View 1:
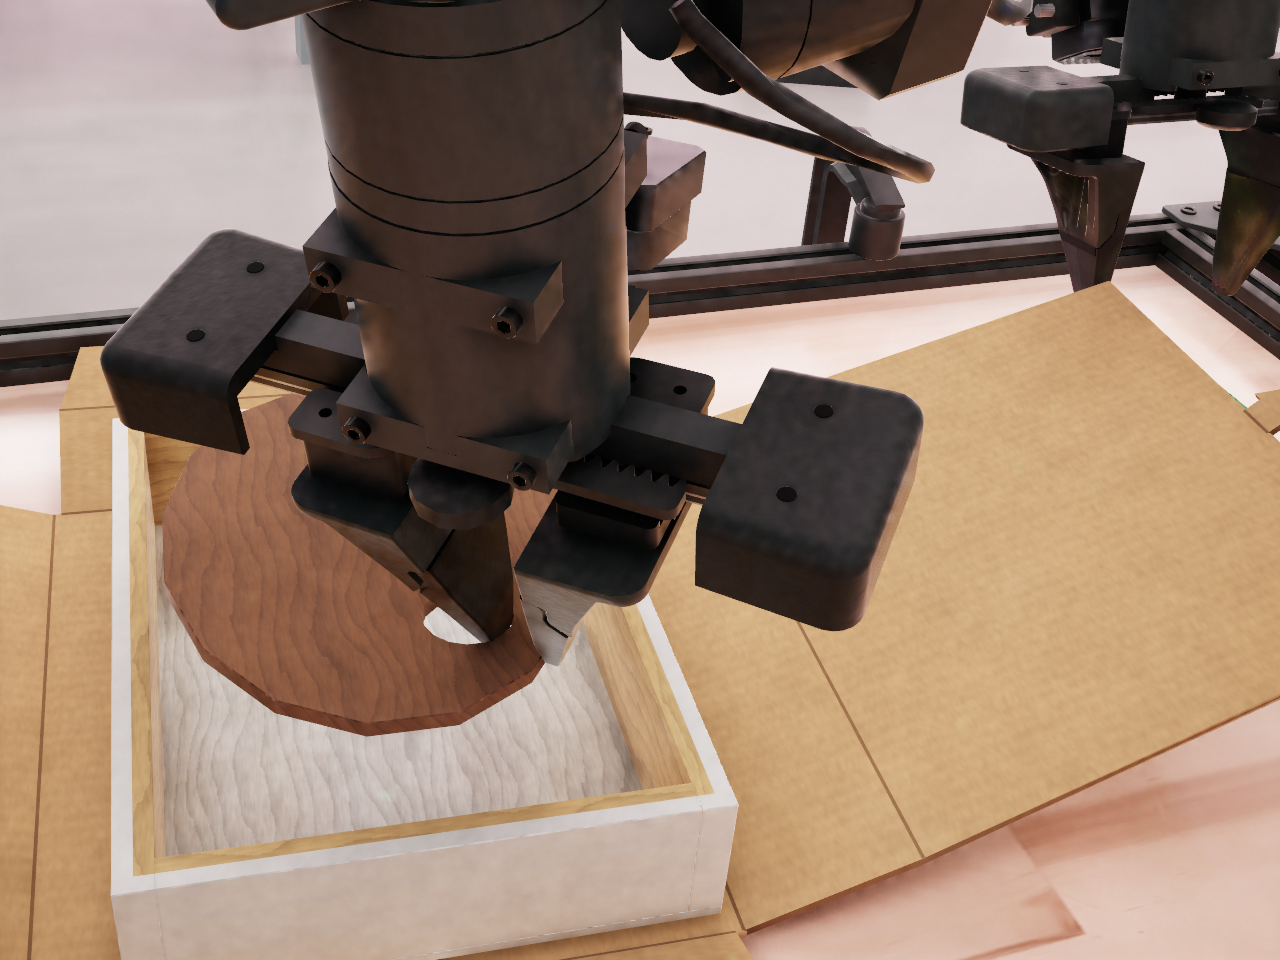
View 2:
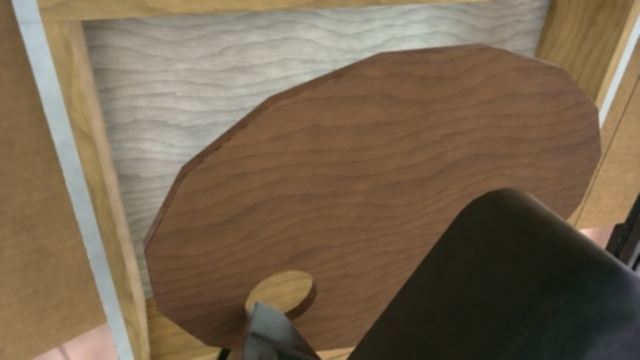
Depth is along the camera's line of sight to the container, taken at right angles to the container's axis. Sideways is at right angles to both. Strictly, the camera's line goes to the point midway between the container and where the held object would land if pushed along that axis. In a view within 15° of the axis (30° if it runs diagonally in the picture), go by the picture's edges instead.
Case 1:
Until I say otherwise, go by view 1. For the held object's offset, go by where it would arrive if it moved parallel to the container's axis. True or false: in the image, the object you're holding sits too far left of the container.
True
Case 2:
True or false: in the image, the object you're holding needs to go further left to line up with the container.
False
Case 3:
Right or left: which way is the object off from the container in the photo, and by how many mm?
Left, 3.4 mm
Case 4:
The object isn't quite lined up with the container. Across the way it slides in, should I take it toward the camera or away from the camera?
away
